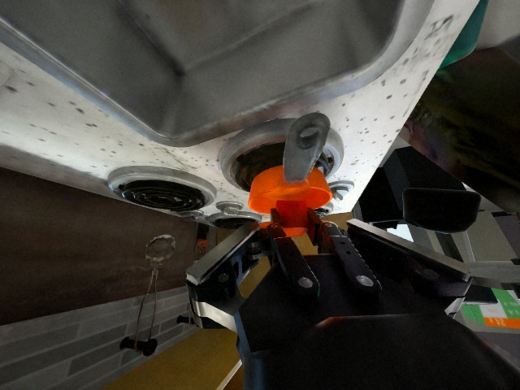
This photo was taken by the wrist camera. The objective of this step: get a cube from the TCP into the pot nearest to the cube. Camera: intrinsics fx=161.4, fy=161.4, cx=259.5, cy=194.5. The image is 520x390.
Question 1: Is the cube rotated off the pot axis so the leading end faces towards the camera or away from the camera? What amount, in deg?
8° away
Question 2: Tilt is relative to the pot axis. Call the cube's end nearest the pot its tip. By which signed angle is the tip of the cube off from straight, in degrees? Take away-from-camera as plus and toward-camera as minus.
+8°
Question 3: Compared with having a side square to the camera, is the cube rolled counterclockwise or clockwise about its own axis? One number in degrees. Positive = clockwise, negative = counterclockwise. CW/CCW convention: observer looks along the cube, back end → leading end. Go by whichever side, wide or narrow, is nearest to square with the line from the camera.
+14
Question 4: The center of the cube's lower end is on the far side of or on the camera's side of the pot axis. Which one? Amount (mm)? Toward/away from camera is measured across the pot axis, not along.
Unclear from this view: probably between 5.0 mm to the camera's side and 10.0 mm to the far side. A closer look or another angle would help.
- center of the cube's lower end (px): (288, 206)
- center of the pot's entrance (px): (288, 203)
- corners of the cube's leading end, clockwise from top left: (276, 199), (306, 199), (298, 211), (273, 211)
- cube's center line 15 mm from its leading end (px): (290, 219)
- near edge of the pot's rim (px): (287, 188)
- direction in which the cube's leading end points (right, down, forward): [-0.01, -0.87, 0.50]
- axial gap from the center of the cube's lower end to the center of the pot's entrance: 2.9 mm
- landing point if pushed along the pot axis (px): (288, 203)
